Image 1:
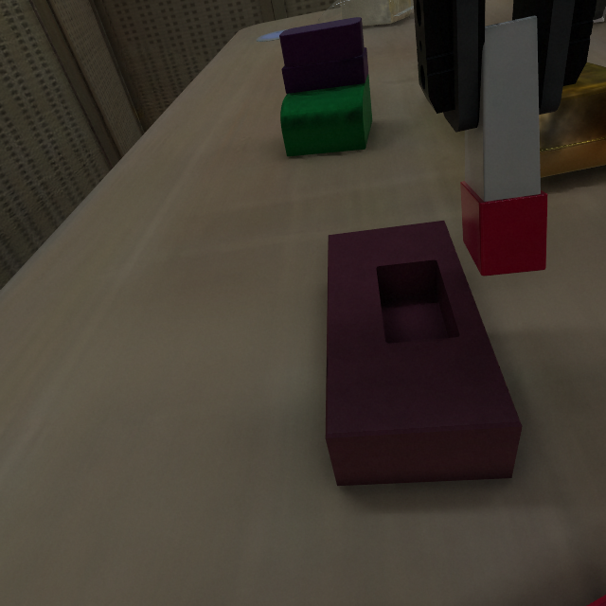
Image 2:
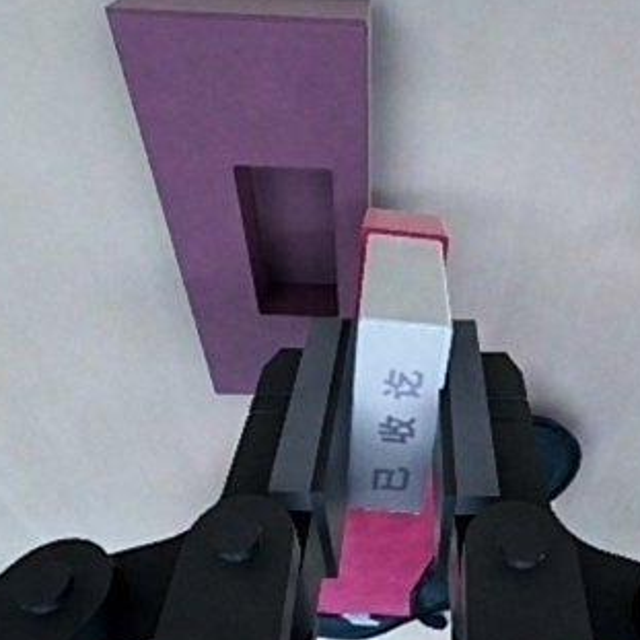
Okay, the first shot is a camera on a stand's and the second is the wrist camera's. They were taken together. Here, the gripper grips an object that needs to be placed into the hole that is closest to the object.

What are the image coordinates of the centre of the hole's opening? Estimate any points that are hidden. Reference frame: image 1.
(413, 297)

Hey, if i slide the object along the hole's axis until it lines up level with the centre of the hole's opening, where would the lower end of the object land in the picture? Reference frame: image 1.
(495, 291)

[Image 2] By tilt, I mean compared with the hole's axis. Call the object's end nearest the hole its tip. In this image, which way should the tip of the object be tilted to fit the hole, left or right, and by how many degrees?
Left, 3.4 degrees

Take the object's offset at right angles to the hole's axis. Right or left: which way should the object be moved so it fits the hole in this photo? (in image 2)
left

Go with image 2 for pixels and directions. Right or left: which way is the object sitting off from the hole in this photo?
right

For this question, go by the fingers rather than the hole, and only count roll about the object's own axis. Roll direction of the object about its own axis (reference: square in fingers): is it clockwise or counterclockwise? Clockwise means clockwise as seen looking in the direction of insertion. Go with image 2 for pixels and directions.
clockwise

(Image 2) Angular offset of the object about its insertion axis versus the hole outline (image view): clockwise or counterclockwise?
clockwise

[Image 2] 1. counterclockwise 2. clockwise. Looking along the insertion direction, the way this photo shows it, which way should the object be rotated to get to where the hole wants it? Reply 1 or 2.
1

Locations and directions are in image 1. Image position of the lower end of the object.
(499, 253)

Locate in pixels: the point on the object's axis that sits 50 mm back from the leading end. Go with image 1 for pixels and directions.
(496, 88)

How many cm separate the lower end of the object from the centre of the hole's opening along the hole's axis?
1.58 cm

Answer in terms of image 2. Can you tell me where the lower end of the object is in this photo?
(396, 290)

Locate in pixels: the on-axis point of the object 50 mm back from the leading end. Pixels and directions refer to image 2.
(394, 380)

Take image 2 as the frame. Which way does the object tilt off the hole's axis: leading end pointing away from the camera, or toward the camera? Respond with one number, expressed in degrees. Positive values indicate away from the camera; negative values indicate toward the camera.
+16.4

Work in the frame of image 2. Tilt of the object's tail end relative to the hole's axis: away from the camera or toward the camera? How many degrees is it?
toward, 16.4°

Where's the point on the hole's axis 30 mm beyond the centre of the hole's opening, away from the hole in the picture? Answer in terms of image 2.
(275, 318)

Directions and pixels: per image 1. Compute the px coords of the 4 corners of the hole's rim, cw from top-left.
(376, 266), (436, 259), (460, 336), (385, 343)

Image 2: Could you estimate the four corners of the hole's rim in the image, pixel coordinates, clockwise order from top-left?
(231, 164), (332, 168), (339, 317), (259, 315)

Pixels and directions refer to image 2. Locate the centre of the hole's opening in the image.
(291, 249)

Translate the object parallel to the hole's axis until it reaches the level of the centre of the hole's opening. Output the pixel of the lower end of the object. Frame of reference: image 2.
(396, 256)
